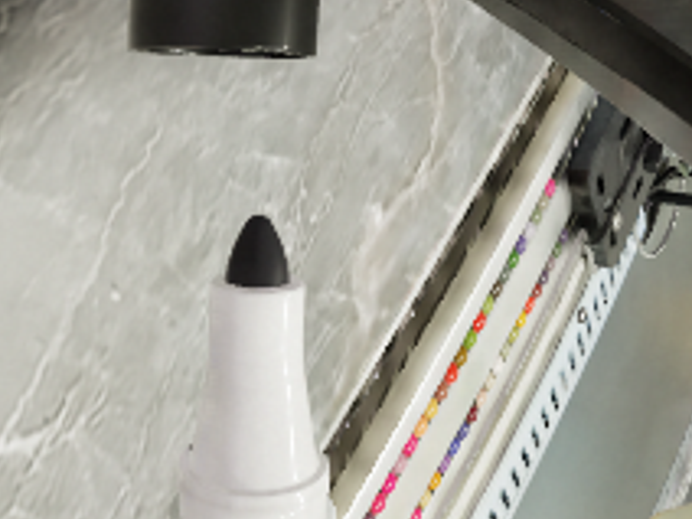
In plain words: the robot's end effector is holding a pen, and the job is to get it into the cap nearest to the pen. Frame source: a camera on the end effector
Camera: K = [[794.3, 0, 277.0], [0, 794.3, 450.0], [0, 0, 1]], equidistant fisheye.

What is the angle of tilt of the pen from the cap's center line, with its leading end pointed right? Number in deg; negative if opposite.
-2
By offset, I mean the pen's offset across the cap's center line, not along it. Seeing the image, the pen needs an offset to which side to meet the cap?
The left
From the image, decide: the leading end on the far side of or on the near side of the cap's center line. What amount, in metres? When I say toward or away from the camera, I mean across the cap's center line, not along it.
Hard to tell from this view: somewhere between 0.022 m to the near side and 0.001 m to the near side. I'd look again from closer, or from another side.
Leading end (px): (259, 214)
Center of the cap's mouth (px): (221, 53)
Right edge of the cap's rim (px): (304, 57)
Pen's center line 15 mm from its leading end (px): (254, 409)
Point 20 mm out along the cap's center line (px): (210, 306)
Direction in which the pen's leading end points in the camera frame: [0.03, -0.90, -0.44]
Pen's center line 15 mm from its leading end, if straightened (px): (249, 409)
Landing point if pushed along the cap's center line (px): (268, 52)
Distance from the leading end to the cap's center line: 0.006 m
